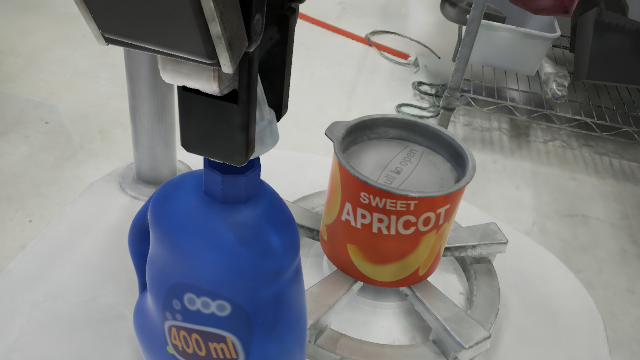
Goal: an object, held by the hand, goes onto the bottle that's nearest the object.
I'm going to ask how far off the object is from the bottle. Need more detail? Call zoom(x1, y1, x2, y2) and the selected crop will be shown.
zoom(160, 80, 290, 210)
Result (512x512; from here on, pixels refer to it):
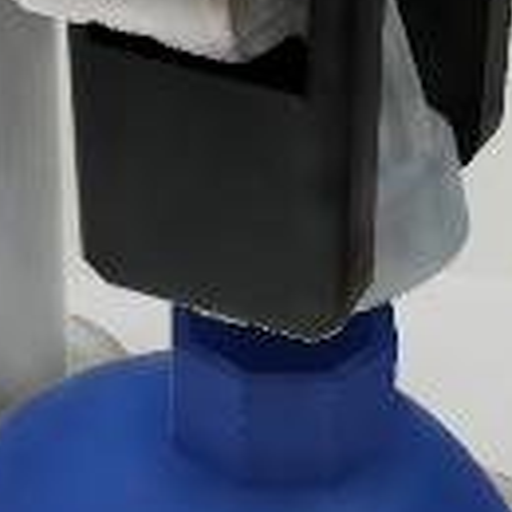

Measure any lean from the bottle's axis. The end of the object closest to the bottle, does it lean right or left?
It leans right.

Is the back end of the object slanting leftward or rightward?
It slants leftward.

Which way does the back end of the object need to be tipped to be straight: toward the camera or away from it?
The back end needs to be tipped toward the camera.

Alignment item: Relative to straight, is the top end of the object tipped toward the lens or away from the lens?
The top end is tipped 8° away from the lens.

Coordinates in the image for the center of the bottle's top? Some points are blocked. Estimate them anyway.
(285,315)

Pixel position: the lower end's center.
(323,254)

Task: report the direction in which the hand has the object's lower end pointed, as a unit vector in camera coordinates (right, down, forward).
[0.15, 0.85, 0.50]

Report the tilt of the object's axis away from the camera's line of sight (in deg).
65°

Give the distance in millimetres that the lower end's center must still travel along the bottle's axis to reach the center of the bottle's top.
6.2 mm

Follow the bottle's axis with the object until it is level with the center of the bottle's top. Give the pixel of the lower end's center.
(319,316)
